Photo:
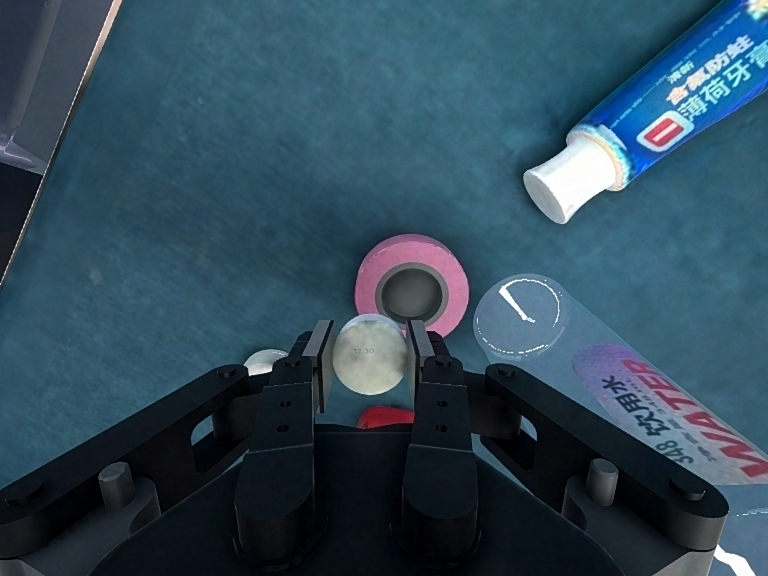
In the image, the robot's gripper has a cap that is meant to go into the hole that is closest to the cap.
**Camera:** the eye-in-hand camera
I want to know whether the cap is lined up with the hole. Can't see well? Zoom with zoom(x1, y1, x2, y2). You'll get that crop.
zoom(230, 210, 470, 450)
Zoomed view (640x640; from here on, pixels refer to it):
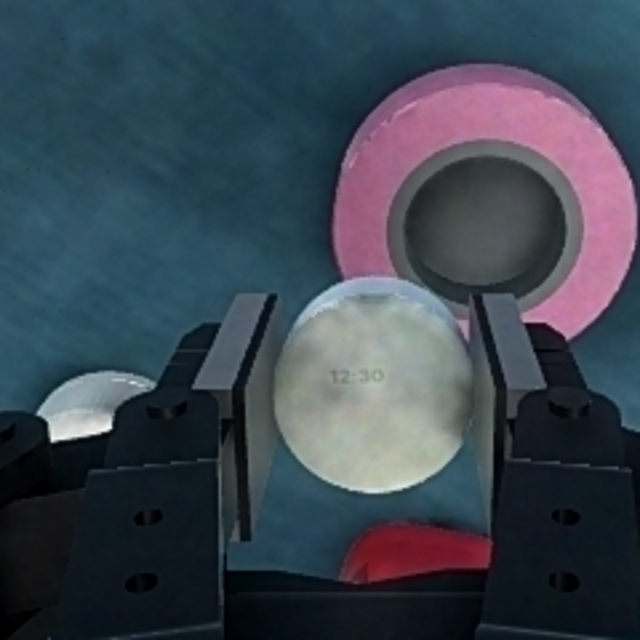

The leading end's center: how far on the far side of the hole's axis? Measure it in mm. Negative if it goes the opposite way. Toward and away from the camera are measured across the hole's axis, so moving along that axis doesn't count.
7.3
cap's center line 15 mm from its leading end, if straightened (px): [374, 416]
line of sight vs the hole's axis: 23°
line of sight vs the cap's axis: 15°
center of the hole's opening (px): [484, 233]
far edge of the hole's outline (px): [488, 306]
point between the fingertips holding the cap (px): [375, 365]
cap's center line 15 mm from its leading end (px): [374, 391]

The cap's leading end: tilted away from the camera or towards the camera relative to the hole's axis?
away
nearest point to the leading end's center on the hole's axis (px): [502, 320]
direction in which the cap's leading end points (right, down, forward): [-0.01, -0.09, 1.00]
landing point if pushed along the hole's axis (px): [381, 273]
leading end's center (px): [376, 367]
